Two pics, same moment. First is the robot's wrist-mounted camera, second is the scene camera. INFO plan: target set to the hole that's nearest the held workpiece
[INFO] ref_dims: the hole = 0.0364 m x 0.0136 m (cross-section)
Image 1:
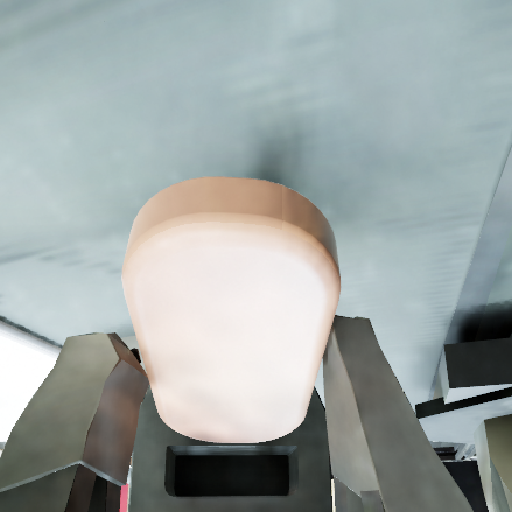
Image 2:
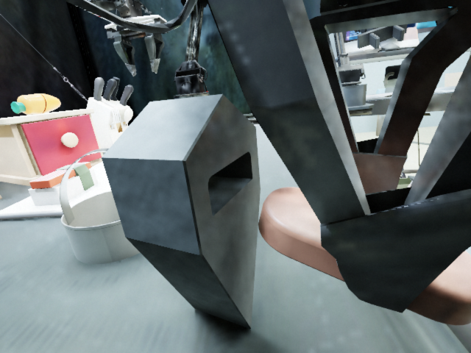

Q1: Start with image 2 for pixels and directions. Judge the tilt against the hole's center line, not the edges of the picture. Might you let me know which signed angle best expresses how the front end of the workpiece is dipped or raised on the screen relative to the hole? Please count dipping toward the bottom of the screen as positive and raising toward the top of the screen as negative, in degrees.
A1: -14°
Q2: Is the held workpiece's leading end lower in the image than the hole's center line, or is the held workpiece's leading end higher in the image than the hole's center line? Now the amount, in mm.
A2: 9 mm lower
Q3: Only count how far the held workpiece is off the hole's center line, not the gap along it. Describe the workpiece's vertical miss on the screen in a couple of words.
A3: Too far down
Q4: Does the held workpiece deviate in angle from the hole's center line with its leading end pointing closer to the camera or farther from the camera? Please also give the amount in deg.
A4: 7° closer
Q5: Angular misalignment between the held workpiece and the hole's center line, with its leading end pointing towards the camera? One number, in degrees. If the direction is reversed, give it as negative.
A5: 7
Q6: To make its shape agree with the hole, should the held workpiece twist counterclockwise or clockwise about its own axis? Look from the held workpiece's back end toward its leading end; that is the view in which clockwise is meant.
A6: Counterclockwise
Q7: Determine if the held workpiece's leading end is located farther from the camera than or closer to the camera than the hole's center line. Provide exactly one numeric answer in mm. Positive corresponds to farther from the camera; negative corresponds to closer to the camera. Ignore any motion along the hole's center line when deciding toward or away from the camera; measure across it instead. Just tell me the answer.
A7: 4
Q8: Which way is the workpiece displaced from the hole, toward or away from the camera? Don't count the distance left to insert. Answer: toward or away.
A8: away
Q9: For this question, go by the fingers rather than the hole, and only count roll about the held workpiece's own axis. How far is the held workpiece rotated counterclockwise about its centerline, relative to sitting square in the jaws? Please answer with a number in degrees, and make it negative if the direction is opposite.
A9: -1
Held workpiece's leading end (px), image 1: (233, 426)
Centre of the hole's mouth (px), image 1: (232, 470)
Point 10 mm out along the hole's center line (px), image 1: (232, 466)
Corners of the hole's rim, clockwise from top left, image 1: (166, 445), (297, 445), (299, 495), (163, 496)
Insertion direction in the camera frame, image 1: [-0.08, 0.28, 0.96]
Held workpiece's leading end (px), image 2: (264, 205)
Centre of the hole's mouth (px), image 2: (234, 178)
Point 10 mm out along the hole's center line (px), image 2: (257, 180)
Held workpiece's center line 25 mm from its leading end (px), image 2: (331, 230)
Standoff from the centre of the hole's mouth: 12 mm
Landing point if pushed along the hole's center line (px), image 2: (236, 201)
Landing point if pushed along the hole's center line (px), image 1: (232, 434)
